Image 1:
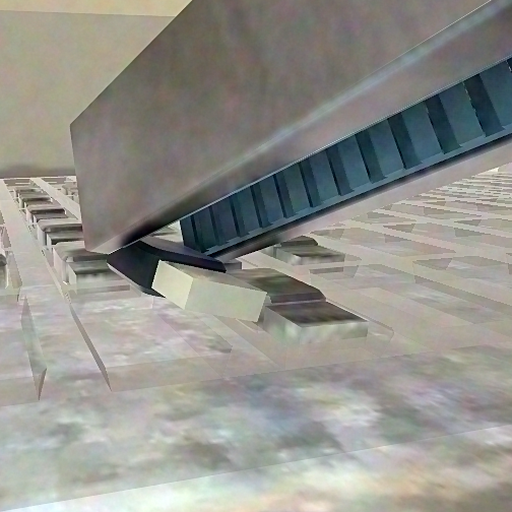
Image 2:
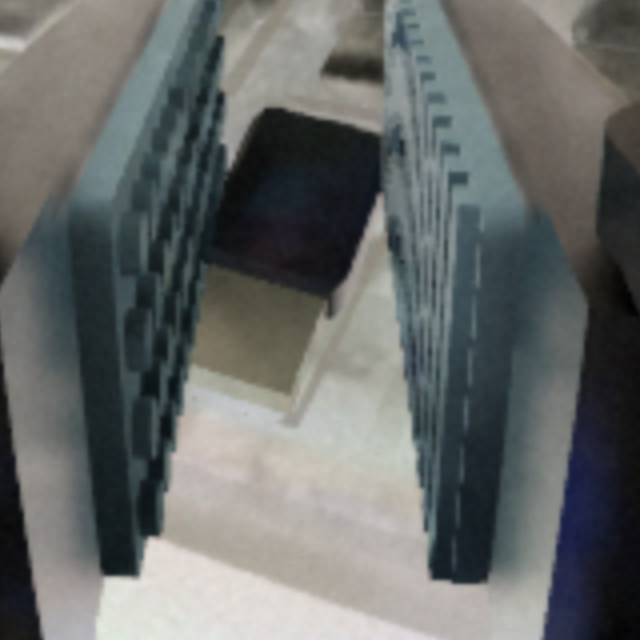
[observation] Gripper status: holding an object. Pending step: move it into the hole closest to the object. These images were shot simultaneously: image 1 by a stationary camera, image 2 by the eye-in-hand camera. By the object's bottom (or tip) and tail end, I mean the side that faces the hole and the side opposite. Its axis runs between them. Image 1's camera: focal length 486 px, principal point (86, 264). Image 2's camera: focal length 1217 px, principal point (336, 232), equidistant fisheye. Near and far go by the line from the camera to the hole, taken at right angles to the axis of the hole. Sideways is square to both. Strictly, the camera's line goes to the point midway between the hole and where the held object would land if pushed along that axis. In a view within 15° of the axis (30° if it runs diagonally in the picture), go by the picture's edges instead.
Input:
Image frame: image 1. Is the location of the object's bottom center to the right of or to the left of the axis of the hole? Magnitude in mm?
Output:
5.5 mm right
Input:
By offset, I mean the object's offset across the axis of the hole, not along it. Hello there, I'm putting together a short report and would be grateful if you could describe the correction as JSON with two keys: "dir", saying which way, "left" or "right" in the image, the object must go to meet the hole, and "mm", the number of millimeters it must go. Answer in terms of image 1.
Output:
{"dir": "left", "mm": 5.5}
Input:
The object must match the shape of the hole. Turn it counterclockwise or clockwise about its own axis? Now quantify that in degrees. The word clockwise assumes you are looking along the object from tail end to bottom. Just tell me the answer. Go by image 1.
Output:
6° clockwise
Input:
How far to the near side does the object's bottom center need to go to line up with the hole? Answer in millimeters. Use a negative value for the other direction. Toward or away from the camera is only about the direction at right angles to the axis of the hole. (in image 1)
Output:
-2.4
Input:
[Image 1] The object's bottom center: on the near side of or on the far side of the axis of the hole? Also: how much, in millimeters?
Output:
2.4 mm to the near side
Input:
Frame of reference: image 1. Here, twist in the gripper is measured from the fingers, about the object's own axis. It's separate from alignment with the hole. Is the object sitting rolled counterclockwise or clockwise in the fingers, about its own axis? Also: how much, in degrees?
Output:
18° clockwise
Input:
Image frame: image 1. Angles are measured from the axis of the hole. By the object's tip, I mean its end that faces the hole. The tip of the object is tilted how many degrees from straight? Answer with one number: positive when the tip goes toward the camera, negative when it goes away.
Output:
+7°
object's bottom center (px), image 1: (169, 293)
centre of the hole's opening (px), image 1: (136, 315)
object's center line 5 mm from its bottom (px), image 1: (178, 264)
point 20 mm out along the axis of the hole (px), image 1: (136, 199)
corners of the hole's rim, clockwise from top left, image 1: (63, 290), (155, 282), (238, 351), (105, 367)
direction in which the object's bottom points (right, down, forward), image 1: [-0.25, 0.95, 0.17]
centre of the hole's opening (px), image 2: (275, 257)
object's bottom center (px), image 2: (281, 271)
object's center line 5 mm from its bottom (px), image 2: (280, 244)
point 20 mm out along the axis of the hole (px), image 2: (211, 132)
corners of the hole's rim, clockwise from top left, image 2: (265, 118), (423, 146), (287, 426), (120, 373)
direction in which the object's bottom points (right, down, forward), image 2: [-0.01, 0.52, 0.85]
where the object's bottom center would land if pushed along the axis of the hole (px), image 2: (295, 299)
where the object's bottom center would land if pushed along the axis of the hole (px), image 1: (168, 321)
